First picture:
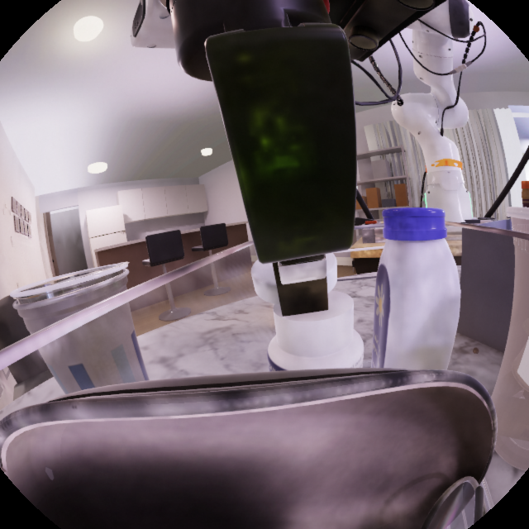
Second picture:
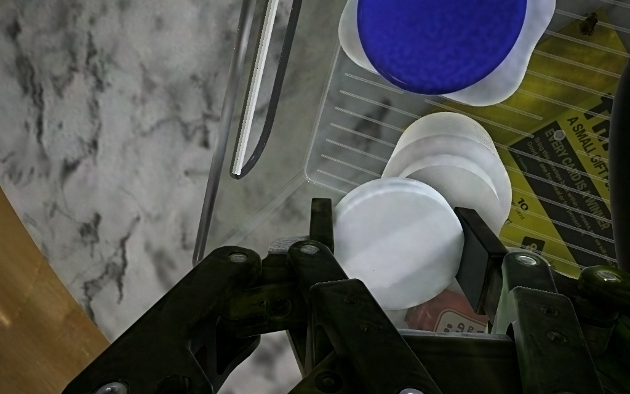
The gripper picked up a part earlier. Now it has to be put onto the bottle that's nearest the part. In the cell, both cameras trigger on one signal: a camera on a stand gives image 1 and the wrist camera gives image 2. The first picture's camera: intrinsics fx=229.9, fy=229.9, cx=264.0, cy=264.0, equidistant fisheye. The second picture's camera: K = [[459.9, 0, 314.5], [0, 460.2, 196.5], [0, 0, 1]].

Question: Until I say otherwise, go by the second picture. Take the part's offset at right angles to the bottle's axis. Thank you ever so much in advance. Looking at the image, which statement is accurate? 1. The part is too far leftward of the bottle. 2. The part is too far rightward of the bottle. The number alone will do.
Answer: 1

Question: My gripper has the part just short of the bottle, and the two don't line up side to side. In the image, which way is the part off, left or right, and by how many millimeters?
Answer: Left, 16.8 mm

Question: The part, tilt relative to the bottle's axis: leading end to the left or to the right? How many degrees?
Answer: Left, 15°

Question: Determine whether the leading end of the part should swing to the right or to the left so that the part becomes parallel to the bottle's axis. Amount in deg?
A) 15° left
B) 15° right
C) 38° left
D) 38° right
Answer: B

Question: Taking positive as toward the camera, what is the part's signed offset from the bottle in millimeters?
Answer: -6.7 mm

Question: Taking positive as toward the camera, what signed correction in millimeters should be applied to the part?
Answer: +6.7 mm

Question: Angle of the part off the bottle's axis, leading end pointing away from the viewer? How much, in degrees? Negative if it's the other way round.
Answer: -3

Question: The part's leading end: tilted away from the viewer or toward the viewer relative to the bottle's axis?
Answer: Toward

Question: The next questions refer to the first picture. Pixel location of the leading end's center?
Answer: (295, 280)

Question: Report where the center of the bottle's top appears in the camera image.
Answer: (313, 303)

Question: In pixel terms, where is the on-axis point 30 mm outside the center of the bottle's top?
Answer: (307, 243)

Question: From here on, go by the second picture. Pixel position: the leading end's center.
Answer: (390, 237)

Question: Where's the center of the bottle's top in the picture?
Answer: (441, 219)

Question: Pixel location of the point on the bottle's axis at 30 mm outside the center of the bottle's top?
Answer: (440, 255)

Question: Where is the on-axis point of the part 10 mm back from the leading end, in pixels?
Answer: (394, 251)

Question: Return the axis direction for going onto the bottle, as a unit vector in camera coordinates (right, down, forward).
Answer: [0.26, -0.31, 0.91]

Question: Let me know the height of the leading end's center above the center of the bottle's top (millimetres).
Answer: 8.4 mm

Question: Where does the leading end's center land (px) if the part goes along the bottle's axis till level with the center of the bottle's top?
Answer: (393, 228)

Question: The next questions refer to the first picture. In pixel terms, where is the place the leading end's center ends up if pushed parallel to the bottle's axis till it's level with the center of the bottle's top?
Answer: (297, 294)
